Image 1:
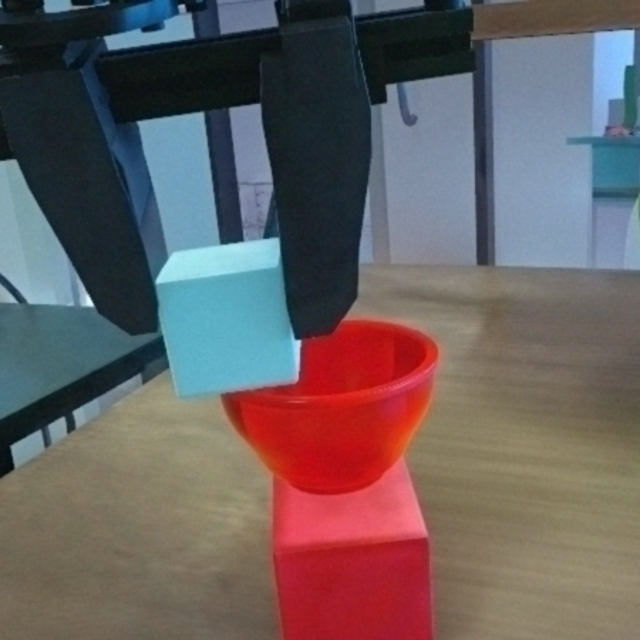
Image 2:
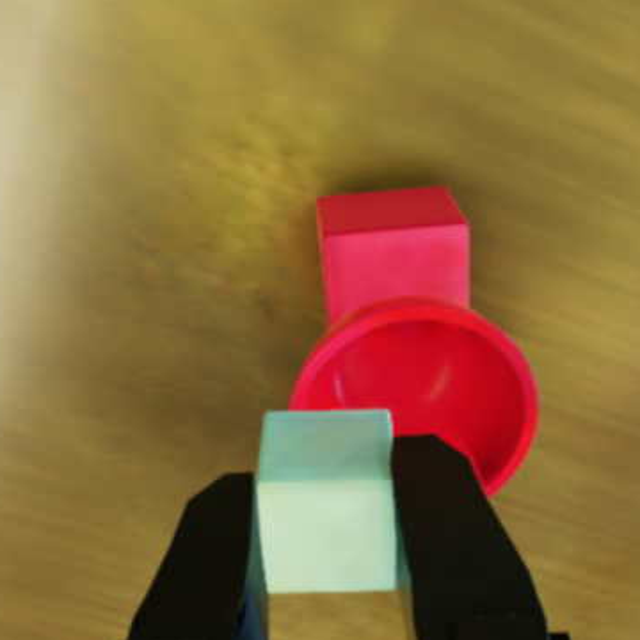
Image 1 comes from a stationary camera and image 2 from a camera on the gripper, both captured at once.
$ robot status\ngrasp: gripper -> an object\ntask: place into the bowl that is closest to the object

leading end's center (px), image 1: (243, 369)
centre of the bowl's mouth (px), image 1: (325, 355)
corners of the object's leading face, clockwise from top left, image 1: (194, 356), (301, 341), (299, 384), (176, 401)
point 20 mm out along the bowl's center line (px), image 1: (316, 261)
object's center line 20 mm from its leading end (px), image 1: (224, 273)
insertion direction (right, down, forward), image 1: [0.07, 0.94, 0.33]
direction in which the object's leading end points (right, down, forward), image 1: [0.13, 0.93, 0.34]
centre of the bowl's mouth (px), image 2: (414, 423)
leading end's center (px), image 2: (328, 462)
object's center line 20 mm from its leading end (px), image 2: (328, 527)
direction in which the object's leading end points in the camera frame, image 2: [-0.01, -0.46, 0.89]
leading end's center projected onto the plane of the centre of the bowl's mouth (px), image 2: (328, 459)
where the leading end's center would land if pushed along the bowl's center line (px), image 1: (243, 373)
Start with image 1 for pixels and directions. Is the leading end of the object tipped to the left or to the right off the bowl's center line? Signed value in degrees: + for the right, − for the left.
+3
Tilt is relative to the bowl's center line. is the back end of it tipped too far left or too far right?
left
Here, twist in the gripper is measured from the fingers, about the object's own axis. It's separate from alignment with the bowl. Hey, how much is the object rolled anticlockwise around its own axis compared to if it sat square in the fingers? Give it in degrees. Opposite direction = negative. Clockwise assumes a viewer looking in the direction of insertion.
-3
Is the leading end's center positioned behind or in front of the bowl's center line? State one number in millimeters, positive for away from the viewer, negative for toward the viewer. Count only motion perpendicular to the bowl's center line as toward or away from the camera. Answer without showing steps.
-5.8
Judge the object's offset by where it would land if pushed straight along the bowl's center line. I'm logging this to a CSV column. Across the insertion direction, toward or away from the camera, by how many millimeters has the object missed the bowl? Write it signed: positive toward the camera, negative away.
5.8
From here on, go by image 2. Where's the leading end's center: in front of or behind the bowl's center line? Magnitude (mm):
behind, 4.4 mm
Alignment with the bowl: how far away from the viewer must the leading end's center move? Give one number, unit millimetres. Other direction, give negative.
-4.4
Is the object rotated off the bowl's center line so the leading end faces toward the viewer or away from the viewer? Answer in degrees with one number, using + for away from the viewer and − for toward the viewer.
0
